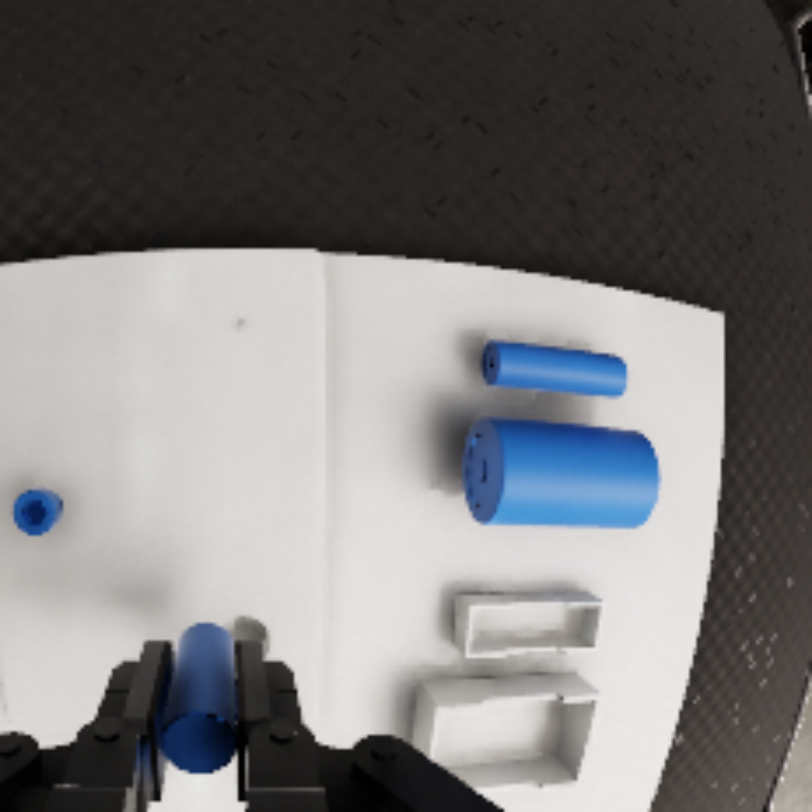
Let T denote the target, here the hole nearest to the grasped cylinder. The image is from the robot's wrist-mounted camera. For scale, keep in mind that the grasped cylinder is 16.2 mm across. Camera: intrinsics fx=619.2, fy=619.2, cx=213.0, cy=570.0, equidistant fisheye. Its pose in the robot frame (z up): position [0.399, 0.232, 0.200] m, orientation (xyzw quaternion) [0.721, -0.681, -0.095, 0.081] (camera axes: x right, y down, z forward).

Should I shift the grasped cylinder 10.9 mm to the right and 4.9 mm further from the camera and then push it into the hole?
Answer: No. Swing the grasped cylinder's tail end 3.2 degrees nearer to the camera, pivoting on its leading end. Then make that move, and slide it straight in.
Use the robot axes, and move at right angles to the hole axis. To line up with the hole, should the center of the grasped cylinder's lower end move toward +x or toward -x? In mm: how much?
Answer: 4.4 mm -x
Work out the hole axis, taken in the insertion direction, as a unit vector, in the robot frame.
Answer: [0.00, 0.00, -1.00]
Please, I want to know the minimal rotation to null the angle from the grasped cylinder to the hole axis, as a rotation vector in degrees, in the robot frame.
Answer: [0, 3, 0]
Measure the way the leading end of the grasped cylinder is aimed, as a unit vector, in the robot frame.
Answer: [0.06, 0.01, -1.00]
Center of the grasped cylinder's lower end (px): (206, 648)
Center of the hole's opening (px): (243, 642)
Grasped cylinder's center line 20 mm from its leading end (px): (203, 681)
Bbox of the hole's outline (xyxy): [216, 616, 270, 667]
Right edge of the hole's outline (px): (270, 642)
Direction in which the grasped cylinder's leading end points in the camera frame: [0.02, -0.30, 0.95]
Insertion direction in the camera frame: [0.03, -0.25, 0.97]
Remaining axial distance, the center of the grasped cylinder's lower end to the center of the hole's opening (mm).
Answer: Hard to tell from this far: probably 4 to 24 mm. A closer look would help.
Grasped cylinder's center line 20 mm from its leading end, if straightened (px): (203, 677)
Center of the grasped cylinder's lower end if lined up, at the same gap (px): (244, 664)
